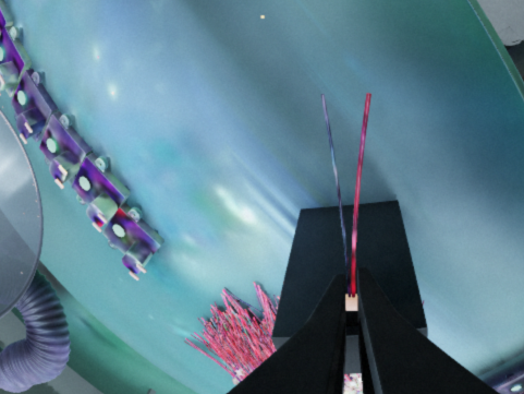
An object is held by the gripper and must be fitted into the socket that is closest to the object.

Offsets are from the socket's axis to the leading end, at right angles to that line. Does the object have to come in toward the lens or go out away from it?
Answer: out
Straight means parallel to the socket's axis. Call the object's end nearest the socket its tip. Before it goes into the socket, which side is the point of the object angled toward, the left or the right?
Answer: It's angled toward the left.
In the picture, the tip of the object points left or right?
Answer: left
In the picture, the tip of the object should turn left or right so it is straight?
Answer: right
